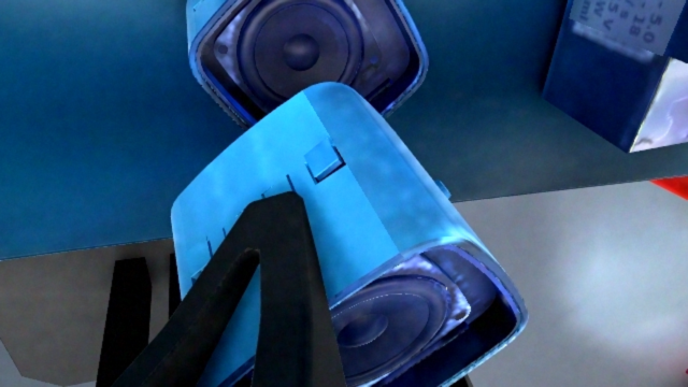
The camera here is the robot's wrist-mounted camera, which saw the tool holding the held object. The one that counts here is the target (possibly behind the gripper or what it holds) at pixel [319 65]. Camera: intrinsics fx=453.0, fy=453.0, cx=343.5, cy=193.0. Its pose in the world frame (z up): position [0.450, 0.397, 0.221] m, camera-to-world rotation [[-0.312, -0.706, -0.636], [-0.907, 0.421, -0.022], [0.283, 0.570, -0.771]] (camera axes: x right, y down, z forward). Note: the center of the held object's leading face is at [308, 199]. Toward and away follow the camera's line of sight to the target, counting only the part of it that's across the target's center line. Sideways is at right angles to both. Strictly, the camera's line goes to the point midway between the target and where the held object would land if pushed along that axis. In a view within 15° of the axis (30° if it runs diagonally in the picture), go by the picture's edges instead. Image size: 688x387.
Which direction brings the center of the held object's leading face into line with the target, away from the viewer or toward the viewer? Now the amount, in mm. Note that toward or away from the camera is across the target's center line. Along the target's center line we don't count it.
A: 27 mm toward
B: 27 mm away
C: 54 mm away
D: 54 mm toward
A
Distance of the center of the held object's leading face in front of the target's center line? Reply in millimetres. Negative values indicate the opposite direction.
-27
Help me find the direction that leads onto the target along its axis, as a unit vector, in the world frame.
[0.00, 0.00, -1.00]
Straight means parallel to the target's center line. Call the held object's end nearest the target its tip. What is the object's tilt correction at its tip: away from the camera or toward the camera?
The tip needs 7° away from the camera.
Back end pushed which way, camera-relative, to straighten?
Toward the camera.
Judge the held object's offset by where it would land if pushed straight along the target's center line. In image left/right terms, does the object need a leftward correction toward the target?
No
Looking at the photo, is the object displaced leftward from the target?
Yes
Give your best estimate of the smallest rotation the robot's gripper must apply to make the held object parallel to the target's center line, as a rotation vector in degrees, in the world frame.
[-2, 7, 0]
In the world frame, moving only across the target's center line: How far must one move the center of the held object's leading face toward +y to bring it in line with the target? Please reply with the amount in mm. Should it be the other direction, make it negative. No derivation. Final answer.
-24
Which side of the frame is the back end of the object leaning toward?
Right
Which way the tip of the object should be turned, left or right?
It should be turned to the right.
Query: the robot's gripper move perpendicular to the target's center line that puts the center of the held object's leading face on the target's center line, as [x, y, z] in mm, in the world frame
[27.6, -23.6, 0.0]
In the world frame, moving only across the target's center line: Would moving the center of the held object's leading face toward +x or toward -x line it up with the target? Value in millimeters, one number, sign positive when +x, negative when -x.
28
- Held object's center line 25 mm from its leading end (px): [332, 251]
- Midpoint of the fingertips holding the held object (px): [357, 259]
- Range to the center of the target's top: 17.2 cm
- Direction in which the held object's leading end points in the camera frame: [-0.35, -0.63, 0.69]
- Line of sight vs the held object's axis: 45°
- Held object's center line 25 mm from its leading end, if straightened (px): [327, 247]
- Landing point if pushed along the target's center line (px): [290, 150]
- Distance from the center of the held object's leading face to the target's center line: 36 mm
